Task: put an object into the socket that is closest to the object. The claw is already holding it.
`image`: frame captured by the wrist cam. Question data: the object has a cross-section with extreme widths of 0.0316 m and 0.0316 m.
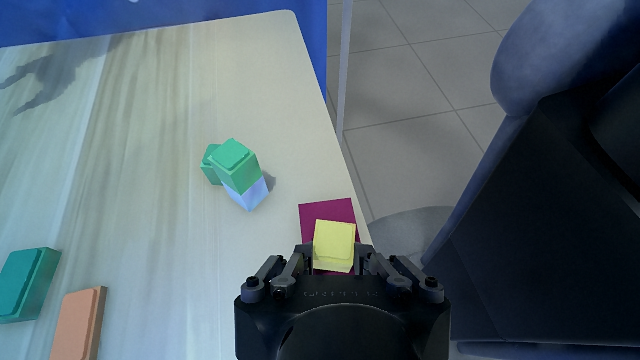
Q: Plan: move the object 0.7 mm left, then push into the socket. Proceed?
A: No. Tilt the object's top 4.8° away from the camera, pivoting on its bottom. Roll it 15.1° counterclockwise, as seen from its top. Then make that move, and slide it straight in.
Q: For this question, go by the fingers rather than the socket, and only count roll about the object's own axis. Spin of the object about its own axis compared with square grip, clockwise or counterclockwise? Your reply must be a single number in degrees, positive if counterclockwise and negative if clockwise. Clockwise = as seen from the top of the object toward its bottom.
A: -7.1
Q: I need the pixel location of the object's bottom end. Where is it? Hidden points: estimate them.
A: (332, 252)
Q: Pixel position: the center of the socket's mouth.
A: (331, 253)
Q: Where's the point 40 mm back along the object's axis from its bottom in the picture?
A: (333, 240)
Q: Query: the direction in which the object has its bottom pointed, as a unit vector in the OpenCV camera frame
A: [0.01, 0.46, 0.89]
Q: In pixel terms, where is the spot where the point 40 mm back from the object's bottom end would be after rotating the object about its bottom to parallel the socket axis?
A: (333, 236)
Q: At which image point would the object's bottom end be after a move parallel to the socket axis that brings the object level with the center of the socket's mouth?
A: (332, 253)
